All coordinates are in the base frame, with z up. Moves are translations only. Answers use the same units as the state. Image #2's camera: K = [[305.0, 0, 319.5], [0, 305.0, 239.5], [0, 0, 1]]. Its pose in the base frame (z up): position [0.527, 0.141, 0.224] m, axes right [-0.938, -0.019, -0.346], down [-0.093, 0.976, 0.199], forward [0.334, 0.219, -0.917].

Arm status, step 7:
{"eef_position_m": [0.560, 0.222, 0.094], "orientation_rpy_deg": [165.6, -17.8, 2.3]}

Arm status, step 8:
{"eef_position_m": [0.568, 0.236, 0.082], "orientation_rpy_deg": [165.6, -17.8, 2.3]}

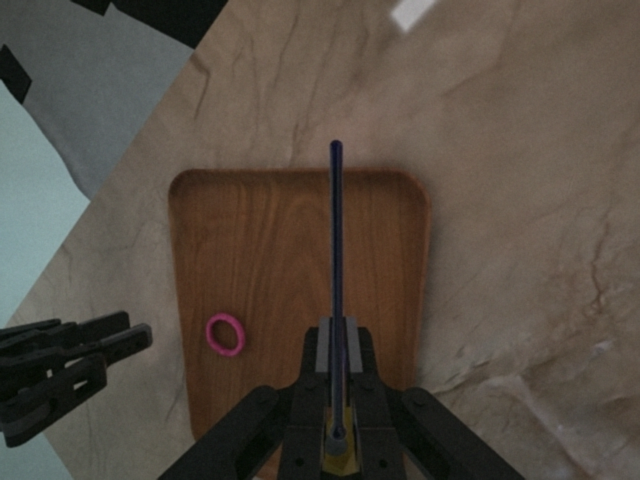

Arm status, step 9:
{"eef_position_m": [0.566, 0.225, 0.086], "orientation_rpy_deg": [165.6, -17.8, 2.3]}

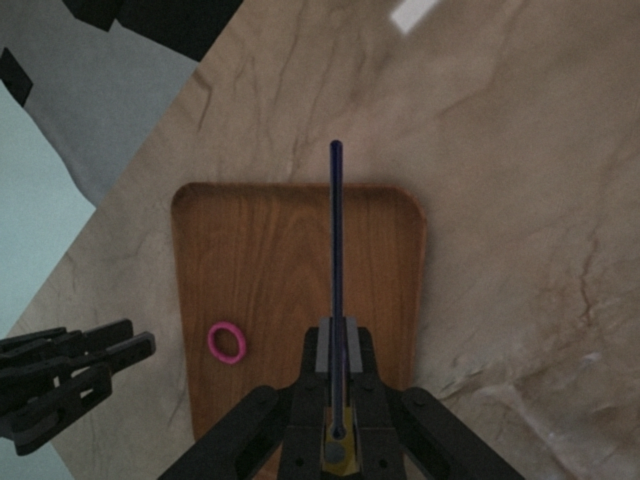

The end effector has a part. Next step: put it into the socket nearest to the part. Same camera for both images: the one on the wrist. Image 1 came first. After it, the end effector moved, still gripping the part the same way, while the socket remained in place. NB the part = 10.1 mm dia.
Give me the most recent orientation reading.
[165.6, -17.8, 2.3]

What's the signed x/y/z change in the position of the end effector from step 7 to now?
[0.006, 0.003, -0.008]
